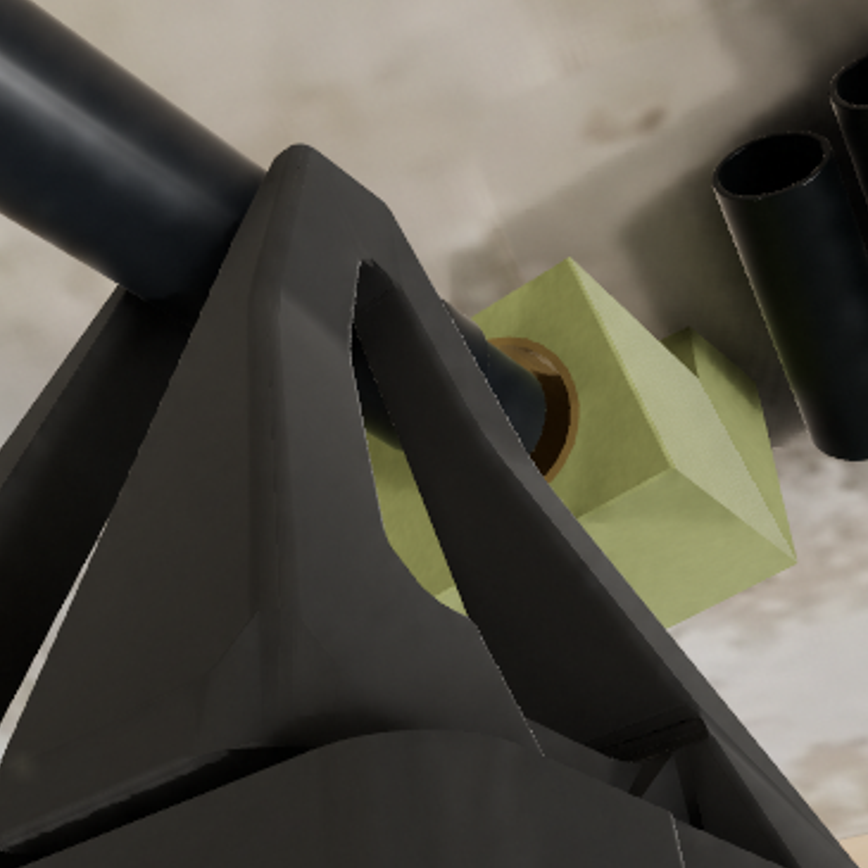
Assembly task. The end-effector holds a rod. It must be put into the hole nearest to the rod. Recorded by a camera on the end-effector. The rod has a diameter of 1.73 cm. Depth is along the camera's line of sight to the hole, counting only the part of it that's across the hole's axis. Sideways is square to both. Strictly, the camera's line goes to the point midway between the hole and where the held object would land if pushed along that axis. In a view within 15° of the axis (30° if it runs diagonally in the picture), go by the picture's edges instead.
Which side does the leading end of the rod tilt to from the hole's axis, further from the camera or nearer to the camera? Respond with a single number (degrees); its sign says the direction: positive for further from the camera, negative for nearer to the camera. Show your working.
If it were straight, the rod would be seen about 32° from end-on
It's seen about 45° from end-on
Its back end leans 45 - 32 = 13° further from the camera, so its leading end points nearer to the camera
Answer: -13
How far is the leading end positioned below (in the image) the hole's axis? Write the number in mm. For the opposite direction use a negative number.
0.4
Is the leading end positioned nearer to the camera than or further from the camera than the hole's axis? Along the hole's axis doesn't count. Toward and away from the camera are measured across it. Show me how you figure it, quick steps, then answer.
Leading end at (493, 424), hole at (495, 421)
Gap along the axis ≈ 6.8 mm
Pushed straight in, it lands at (518, 440)
Its miss has a component of 29.6 px nearer to the camera
Scale that way ≈ 6.94 px/mm
Offset = 29.6 / 6.94 = 4.3 mm
Answer: Nearer
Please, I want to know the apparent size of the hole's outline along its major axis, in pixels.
161 px
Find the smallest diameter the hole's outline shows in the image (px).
138 px
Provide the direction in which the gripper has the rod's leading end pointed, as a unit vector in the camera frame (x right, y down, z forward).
[0.66, 0.48, 0.57]
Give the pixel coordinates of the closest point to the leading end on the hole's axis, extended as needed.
(470, 404)
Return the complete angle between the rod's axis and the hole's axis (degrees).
12 deg
